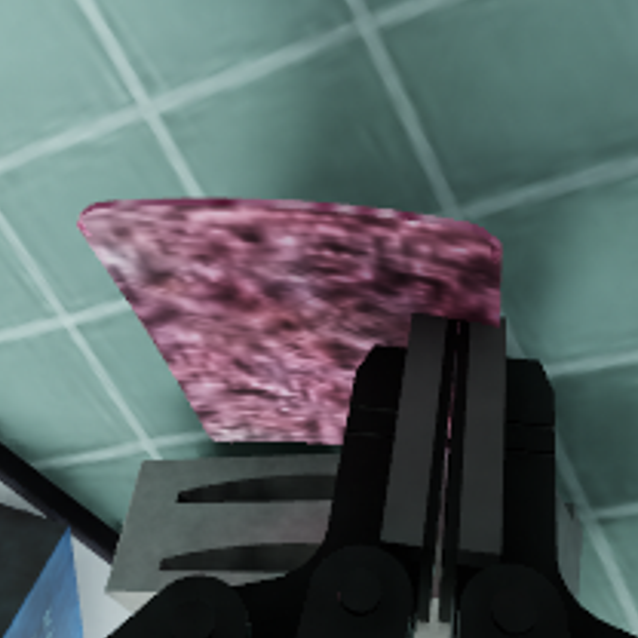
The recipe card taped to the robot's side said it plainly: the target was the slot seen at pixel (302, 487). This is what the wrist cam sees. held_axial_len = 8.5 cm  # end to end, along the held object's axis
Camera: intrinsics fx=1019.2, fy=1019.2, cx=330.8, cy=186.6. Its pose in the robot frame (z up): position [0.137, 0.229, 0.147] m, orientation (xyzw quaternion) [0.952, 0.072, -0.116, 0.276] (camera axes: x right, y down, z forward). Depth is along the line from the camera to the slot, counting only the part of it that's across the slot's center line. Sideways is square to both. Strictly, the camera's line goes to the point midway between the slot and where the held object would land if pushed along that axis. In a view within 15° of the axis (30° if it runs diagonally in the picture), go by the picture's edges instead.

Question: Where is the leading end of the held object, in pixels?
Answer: x=351, y=448
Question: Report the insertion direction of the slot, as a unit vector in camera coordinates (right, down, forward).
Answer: [0.36, 0.64, 0.68]
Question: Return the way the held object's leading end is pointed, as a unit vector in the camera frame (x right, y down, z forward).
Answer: [0.12, 0.56, 0.82]
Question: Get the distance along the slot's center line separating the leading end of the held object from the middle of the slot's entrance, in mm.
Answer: 6.6 mm
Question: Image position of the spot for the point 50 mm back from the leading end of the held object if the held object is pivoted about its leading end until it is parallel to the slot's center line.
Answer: x=243, y=302
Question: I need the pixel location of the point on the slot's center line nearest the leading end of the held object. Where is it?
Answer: x=289, y=472
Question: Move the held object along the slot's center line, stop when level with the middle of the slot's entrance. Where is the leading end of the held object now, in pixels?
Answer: x=363, y=463
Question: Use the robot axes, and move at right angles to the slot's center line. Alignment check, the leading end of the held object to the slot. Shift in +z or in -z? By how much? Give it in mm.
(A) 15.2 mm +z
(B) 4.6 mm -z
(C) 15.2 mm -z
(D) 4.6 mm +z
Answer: D
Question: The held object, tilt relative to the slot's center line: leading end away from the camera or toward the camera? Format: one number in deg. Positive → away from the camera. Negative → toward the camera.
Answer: 15.5
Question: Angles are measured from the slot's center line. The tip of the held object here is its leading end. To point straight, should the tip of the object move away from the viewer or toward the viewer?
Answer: toward
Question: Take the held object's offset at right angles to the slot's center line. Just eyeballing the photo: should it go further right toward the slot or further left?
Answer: It should go further left.
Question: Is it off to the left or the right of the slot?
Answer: right
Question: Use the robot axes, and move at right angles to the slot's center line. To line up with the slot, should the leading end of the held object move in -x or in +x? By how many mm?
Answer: -x, 10.8 mm
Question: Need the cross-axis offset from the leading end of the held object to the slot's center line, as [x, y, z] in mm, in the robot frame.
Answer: [-10.8, -6.0, 4.6]
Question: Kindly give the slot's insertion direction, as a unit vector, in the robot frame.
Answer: [0.35, -0.88, -0.33]
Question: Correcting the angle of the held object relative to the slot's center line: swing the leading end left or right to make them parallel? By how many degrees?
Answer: right, 6.0°
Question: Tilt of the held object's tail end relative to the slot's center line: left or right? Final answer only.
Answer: right
